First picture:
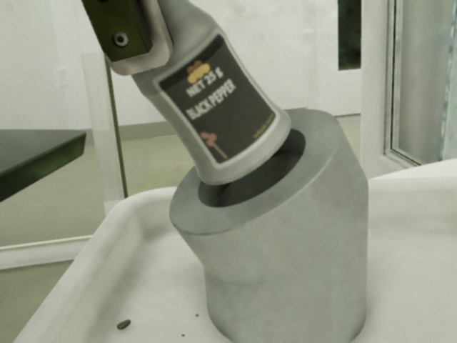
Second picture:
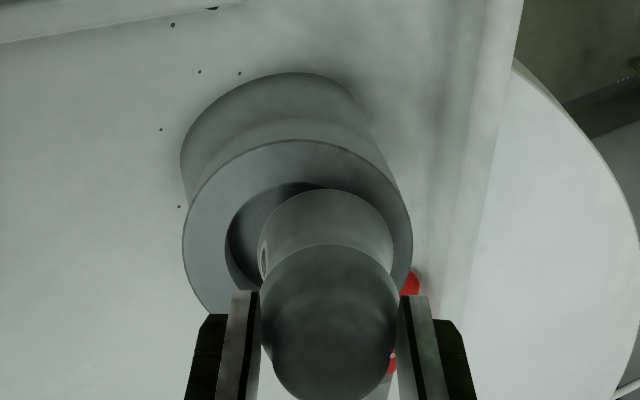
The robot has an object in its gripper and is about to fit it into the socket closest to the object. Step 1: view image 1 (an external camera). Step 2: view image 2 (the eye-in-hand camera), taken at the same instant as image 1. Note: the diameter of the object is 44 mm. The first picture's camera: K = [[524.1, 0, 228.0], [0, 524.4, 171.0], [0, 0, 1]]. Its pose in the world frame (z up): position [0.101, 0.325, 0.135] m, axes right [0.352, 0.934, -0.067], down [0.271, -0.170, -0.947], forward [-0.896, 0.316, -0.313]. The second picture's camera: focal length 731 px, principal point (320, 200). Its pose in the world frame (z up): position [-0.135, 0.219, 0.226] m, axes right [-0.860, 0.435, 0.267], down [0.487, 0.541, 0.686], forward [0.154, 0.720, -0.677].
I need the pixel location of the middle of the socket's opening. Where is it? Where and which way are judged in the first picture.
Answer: (250, 165)
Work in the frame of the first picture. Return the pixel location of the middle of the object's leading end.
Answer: (245, 148)
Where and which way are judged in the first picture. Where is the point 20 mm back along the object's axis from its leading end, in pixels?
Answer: (218, 110)
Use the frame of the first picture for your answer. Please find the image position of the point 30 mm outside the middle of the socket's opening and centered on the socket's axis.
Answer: (211, 104)
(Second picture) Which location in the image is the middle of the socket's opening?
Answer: (298, 251)
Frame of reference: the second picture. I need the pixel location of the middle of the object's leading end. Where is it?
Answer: (325, 252)
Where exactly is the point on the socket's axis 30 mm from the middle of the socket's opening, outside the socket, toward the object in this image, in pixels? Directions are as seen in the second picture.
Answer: (298, 294)
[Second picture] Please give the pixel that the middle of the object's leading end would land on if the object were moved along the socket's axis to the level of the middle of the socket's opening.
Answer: (324, 248)
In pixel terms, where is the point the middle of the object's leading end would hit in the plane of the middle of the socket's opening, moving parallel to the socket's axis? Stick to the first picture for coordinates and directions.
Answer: (249, 155)
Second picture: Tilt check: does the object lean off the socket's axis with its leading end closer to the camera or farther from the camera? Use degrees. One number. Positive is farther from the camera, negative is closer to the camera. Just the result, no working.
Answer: +4
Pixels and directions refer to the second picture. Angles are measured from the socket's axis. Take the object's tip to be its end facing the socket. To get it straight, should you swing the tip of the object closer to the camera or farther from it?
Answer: closer
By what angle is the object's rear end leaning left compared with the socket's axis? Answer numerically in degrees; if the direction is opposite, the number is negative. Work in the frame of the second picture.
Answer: +1
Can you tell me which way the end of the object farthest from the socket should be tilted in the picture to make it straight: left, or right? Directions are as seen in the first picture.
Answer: Right
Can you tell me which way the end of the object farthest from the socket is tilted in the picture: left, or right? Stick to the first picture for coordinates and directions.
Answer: Left
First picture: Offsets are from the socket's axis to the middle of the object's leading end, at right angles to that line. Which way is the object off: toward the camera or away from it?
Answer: Away from the camera, 8.6 mm.
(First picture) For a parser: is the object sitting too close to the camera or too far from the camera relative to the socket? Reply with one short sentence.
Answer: It is too far from the camera.
